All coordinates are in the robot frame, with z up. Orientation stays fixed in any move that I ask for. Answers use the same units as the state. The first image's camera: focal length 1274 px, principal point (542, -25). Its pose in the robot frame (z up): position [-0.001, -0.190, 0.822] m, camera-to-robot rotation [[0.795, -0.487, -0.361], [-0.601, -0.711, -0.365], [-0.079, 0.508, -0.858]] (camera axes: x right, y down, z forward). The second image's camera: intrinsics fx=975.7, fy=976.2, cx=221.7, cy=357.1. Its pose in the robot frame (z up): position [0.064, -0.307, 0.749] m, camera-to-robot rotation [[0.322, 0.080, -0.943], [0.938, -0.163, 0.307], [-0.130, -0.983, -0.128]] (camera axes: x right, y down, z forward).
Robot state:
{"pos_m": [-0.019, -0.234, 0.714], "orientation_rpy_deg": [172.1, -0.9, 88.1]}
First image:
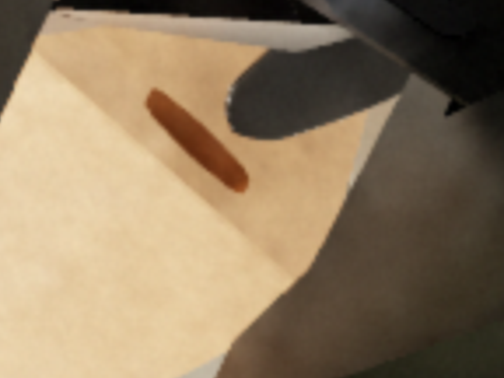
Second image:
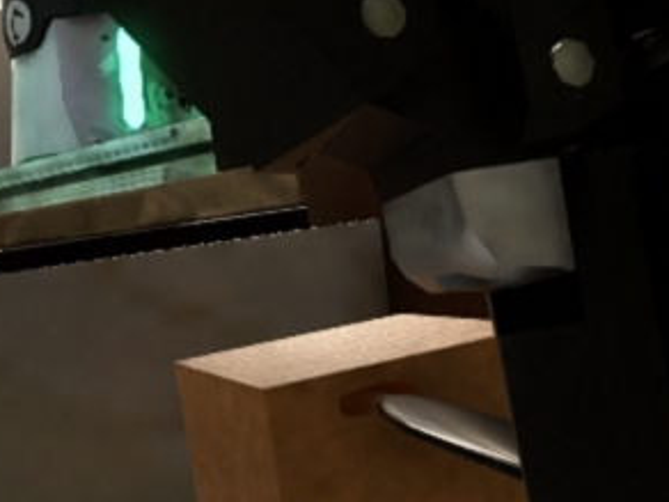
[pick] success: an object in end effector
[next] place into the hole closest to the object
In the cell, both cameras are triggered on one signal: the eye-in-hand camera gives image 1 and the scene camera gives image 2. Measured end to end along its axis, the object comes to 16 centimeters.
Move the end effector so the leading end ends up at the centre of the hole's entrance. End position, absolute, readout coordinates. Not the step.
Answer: [-0.024, -0.234, 0.714]
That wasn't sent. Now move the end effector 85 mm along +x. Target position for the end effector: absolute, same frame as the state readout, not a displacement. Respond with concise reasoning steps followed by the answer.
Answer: Now at [-0.019, -0.234, 0.714]
Move by [0.085, 0.000, 0.000]
x: -0.019 + 0.085 = 0.066
y: -0.234 + 0.000 = -0.234
z: 0.714 + 0.000 = 0.714
Answer: [0.066, -0.234, 0.714]
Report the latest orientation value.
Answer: [172.1, -0.9, 88.1]
